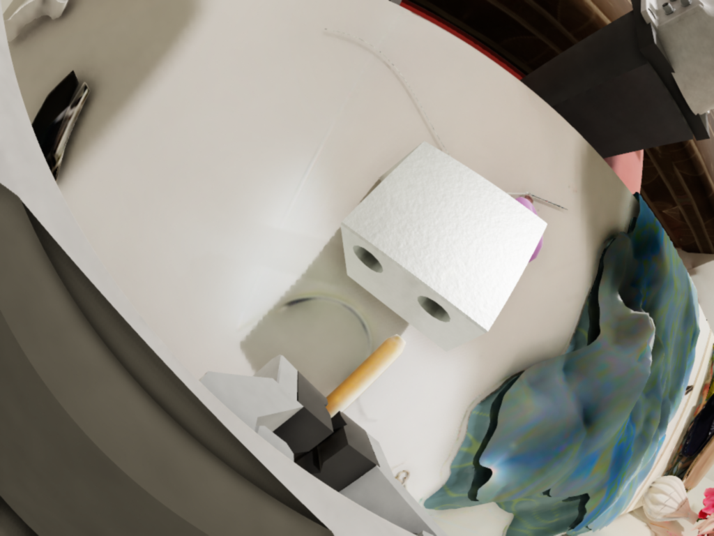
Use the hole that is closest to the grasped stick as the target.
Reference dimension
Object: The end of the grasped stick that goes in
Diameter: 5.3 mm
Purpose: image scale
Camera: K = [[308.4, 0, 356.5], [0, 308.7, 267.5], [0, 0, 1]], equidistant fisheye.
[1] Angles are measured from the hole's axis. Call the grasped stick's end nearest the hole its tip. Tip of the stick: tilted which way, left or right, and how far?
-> 5.3° to the right
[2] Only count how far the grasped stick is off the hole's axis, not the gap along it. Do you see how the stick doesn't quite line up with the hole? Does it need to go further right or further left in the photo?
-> It needs to go further right.
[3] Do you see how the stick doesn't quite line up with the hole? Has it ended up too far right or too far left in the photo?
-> It's ended up too far left.
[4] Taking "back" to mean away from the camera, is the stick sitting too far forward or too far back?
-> too far back
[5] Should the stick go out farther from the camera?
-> No
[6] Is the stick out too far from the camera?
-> Yes
